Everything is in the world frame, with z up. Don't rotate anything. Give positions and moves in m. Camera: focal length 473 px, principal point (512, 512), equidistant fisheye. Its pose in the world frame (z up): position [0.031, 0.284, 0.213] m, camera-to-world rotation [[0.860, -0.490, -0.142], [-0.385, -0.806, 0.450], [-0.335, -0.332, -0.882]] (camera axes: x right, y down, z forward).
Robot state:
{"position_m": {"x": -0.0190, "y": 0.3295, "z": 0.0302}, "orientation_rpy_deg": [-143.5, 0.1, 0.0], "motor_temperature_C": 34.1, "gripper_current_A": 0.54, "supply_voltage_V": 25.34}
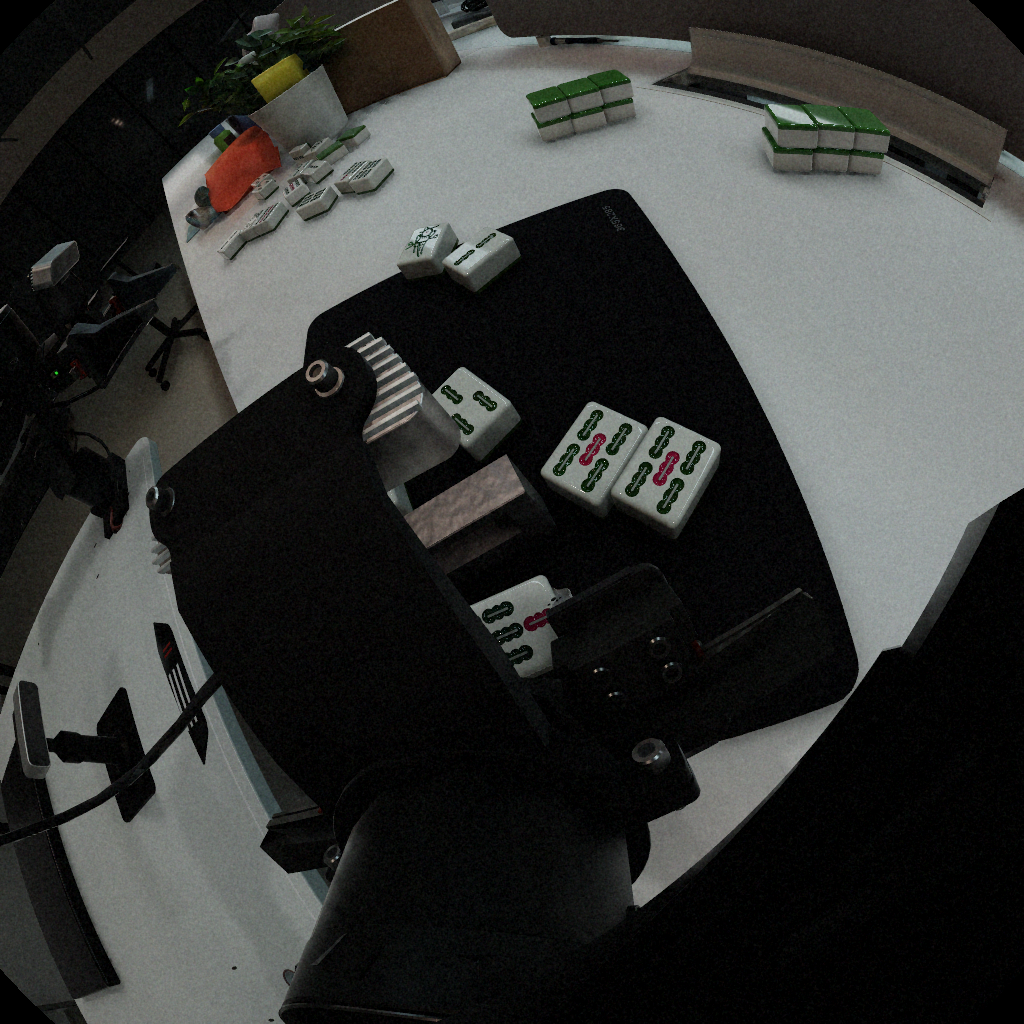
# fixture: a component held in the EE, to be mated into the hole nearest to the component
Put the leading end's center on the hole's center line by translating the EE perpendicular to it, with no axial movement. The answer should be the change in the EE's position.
{"x": -0.0021, "y": 0.0000, "z": -0.0051}
